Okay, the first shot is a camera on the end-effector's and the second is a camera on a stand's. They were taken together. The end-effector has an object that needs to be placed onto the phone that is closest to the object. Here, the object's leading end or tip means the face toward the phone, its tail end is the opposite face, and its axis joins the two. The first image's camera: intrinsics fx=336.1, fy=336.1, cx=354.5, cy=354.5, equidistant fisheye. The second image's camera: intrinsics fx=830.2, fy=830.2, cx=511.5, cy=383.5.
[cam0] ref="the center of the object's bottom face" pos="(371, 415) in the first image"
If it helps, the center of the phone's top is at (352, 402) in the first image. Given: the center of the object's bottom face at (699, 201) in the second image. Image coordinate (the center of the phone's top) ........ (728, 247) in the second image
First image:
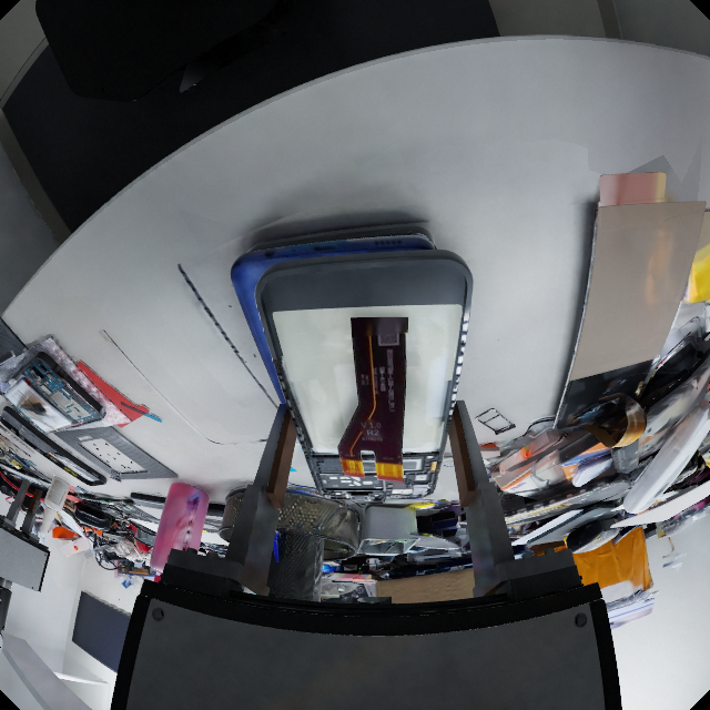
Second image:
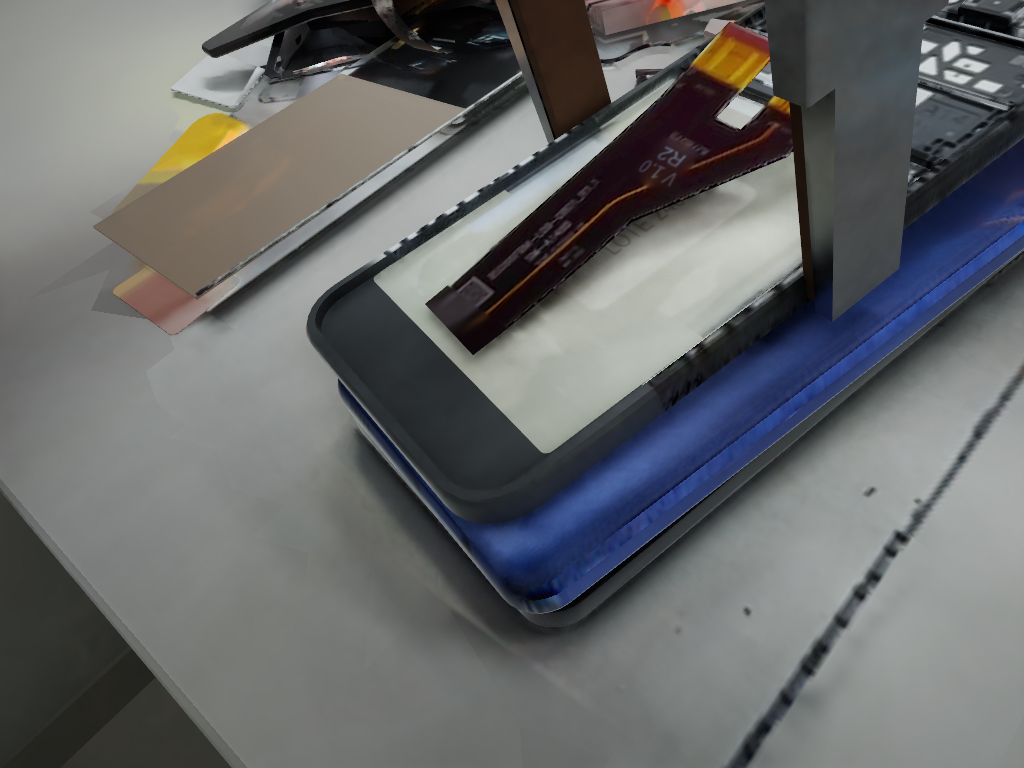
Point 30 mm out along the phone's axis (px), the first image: (350, 457)
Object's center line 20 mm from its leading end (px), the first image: (371, 449)
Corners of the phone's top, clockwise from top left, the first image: (224, 266), (437, 245), (420, 470), (313, 473)
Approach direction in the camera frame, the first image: [0.02, -0.70, 0.71]
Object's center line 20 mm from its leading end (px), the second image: (687, 119)
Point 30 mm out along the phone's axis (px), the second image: (721, 116)
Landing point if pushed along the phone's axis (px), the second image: (701, 228)
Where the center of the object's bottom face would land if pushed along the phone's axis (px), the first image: (371, 403)
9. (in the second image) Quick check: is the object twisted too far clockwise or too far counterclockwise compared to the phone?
clockwise
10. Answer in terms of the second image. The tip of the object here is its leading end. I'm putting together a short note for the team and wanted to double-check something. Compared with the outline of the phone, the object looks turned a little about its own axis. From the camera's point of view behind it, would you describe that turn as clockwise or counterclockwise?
Clockwise
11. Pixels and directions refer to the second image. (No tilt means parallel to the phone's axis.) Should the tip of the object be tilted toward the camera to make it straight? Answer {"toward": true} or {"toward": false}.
{"toward": true}
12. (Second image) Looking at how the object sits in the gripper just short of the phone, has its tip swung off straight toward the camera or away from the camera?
Its tip has swung 3° away from the camera.
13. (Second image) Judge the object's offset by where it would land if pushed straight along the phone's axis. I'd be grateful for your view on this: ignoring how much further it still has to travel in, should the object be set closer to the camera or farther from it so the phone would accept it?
closer
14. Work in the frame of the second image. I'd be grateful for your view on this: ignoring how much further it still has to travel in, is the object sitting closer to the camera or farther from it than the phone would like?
farther
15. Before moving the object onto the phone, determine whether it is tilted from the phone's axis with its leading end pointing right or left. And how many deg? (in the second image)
Right, 3°
